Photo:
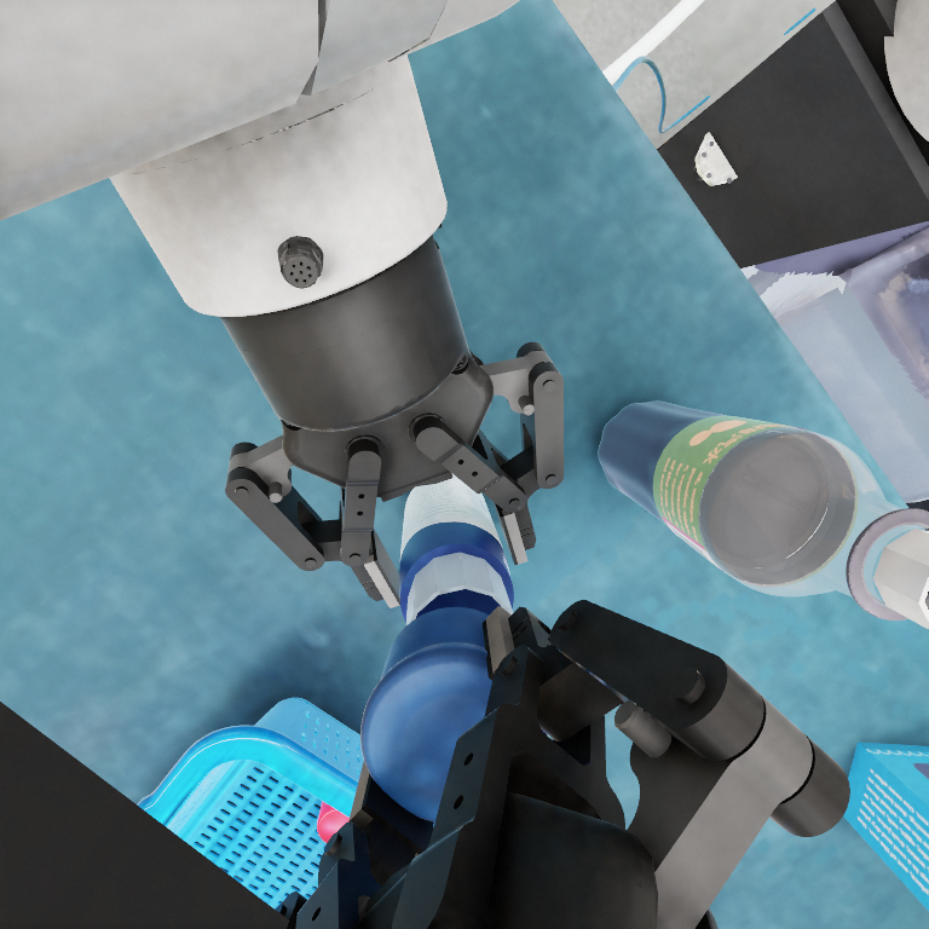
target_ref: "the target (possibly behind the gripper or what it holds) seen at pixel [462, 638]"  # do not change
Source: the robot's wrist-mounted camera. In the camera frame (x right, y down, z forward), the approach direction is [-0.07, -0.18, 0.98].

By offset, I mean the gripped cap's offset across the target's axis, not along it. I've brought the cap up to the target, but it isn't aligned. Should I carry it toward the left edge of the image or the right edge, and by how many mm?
The right edge, 4 mm
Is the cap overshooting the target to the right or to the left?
left
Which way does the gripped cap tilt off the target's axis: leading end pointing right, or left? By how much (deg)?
right, 3 deg
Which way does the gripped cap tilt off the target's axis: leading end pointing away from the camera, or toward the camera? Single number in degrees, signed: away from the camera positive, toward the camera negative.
3
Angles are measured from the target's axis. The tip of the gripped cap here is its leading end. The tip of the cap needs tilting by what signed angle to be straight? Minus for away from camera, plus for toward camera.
+3°
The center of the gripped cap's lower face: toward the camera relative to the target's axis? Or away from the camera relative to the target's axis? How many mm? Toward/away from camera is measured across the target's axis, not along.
away, 3 mm
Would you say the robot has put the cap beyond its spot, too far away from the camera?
Yes
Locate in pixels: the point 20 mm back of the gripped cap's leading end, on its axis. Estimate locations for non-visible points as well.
(454, 707)
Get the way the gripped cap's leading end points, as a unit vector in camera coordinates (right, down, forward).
[0.00, -0.14, 0.99]
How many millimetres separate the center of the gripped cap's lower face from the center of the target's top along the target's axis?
17 mm
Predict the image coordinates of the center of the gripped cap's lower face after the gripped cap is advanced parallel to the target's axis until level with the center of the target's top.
(453, 648)
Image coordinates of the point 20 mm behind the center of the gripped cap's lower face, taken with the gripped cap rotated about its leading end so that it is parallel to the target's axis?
(459, 710)
